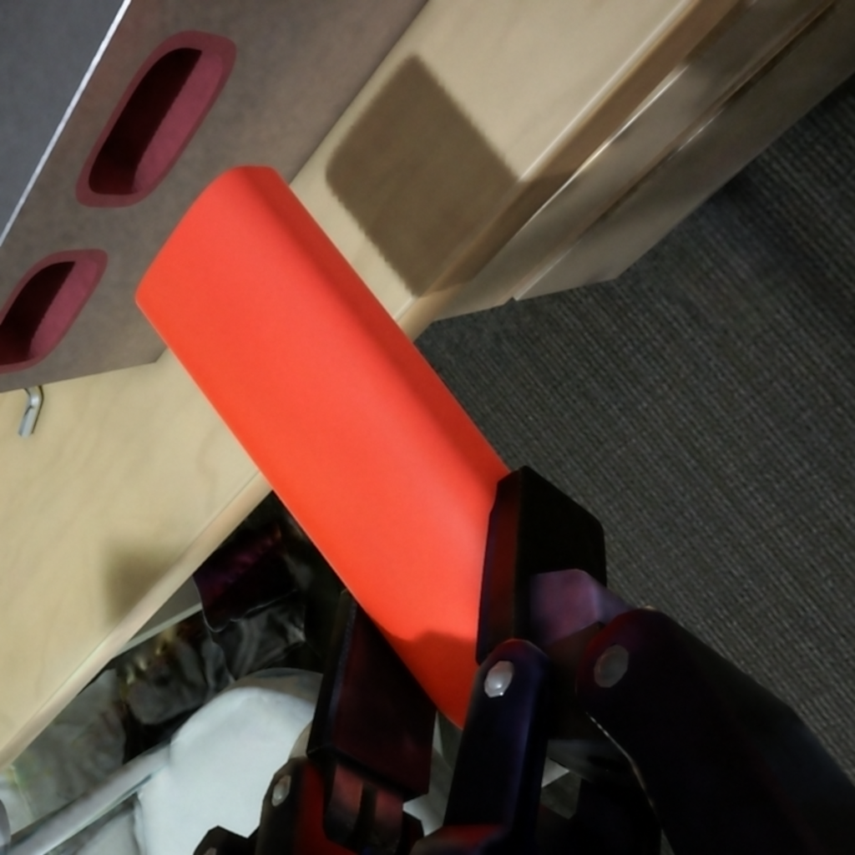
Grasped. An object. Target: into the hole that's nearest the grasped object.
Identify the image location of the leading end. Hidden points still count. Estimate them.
(203, 238)

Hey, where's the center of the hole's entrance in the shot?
(154, 126)

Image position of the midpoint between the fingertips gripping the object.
(466, 551)

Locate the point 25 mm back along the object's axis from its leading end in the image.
(276, 335)

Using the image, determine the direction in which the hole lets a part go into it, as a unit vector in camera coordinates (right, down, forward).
[-0.59, -0.79, 0.15]

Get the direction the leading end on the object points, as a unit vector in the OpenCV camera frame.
[-0.61, -0.78, 0.14]

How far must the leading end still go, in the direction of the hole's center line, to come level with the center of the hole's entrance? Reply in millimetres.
32 mm

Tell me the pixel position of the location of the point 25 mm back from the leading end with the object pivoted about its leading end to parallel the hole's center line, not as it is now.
(275, 336)

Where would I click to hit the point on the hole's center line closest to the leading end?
(237, 238)

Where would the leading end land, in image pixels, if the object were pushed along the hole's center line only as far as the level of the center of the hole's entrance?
(118, 121)

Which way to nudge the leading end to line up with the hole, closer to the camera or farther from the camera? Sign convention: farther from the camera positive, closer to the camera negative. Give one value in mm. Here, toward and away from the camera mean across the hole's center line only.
8

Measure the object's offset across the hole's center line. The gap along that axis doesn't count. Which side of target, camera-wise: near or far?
Near.

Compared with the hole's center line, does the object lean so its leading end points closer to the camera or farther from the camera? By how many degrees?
1° closer

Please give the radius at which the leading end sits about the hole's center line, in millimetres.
10
